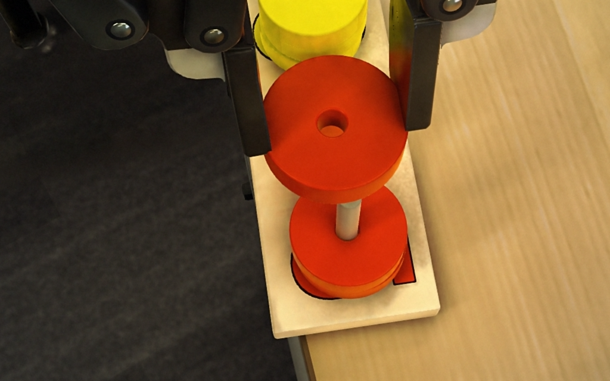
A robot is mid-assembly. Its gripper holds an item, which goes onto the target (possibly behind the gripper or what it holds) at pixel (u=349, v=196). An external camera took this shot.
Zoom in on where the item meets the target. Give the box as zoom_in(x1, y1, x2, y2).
zoom_in(220, 30, 450, 260)
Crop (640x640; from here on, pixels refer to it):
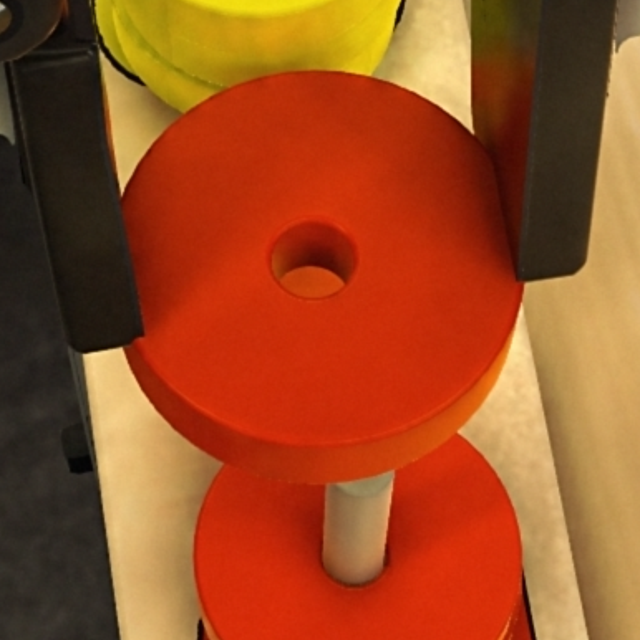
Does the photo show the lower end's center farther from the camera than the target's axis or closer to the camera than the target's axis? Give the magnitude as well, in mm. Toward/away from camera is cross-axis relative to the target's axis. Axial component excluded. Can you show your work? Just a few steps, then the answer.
Lower end at (315, 298), target at (361, 463)
Gap along the axis ≈ 24.5 mm
Pushed straight on, it lands at (312, 391)
Its miss has a component of 68.6 px farther from the camera
Scale that way ≈ 9.33 px/mm
Offset = 68.6 / 9.33 = 7.4 mm
=> 7.4 mm farther
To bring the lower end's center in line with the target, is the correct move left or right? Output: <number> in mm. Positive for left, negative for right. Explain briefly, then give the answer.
Lower end at (315, 298), target at (361, 463)
Gap along the axis ≈ 24.5 mm
Pushed straight on, it lands at (312, 391)
Its miss has a component of 53.5 px left
Scale that way ≈ 9.95 px/mm
Offset = 53.5 / 9.95 = 5.4 mm
=> -5.4
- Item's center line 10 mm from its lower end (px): (318, 252)
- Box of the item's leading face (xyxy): [115, 120, 516, 486]
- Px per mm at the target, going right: 10.0
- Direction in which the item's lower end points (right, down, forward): [0.01, 0.35, 0.94]
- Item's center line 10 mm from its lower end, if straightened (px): (317, 254)
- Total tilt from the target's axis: 1 degree
